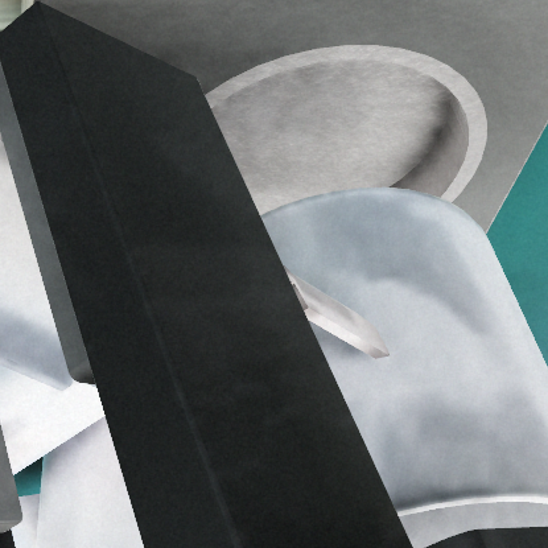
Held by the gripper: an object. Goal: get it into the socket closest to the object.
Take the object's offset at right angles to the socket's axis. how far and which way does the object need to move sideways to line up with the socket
3.4 mm right
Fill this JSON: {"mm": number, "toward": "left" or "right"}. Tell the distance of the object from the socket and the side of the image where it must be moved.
{"mm": 3.4, "toward": "right"}
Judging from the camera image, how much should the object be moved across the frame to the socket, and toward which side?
3.4 mm toward the right
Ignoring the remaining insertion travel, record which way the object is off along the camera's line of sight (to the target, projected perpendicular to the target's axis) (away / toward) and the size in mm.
Toward, 3.6 mm
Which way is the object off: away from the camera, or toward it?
toward
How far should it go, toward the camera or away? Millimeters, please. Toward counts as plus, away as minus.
-3.6 mm
